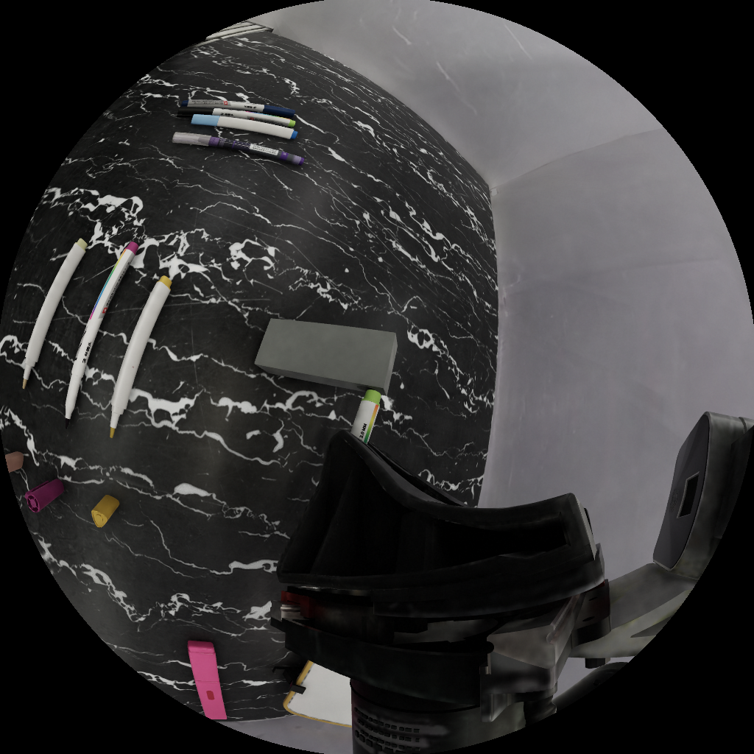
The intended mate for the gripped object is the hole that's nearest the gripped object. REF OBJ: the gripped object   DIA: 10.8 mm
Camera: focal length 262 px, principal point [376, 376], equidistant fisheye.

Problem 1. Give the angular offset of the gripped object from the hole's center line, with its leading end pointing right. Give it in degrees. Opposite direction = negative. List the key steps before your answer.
Leading end at [374, 392]
20 mm back along its center line: [363, 424]
If it were straight, that would be at [366, 426]
The difference has a component of 3.3 px left
At about 1.81 px/mm, that's 3.3 / 1.81 = 1.8 mm
Its back end leans asin(1.8 / 20) = 5° that way, so its leading end points right
Answer: 5
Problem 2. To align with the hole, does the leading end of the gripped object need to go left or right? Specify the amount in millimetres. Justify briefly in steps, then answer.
Leading end at [374, 392], hole at [365, 388]
Gap along the axis ≈ 3.2 mm
Pushed straight in, it lands at [375, 387]
Its miss has a component of 8.8 px right
Scale that way ≈ 1.68 px/mm
Offset = 8.8 / 1.68 = 5.2 mm
Answer: left, 5.2 mm
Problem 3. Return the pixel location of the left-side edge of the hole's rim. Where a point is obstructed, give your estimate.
[356, 386]
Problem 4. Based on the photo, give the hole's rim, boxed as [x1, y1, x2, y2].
[356, 385, 375, 391]
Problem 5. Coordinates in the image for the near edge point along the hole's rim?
[366, 386]
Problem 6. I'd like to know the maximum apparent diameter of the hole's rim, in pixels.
19 px
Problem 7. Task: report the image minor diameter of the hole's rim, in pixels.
4 px
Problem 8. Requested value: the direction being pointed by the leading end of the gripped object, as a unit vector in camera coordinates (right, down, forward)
[0.29, -0.86, 0.43]
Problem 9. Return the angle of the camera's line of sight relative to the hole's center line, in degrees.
77°
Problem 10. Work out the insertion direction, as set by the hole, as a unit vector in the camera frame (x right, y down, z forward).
[0.22, -0.94, 0.27]
